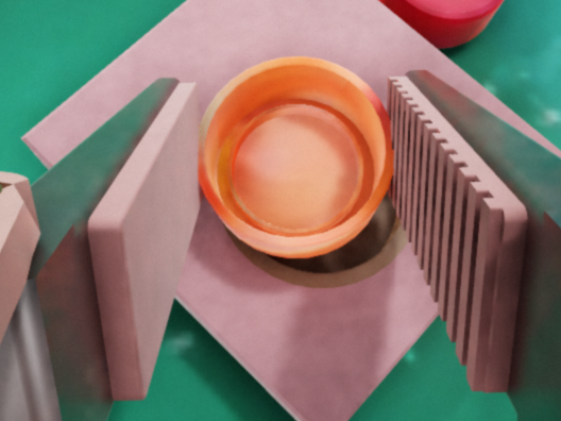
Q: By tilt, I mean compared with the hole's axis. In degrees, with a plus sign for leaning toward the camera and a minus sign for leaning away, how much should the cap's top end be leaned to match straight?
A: -2°
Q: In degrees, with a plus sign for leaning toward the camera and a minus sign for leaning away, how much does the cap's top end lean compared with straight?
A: +2°
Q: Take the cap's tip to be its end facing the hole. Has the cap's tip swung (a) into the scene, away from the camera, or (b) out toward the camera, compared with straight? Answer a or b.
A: a
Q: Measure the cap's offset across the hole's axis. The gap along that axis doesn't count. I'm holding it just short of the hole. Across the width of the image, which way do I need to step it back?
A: To the right.
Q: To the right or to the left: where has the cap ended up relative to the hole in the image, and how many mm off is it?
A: To the left, 5 mm
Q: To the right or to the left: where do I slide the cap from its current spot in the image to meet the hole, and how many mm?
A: To the right, 5 mm
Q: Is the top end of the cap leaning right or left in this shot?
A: Left.
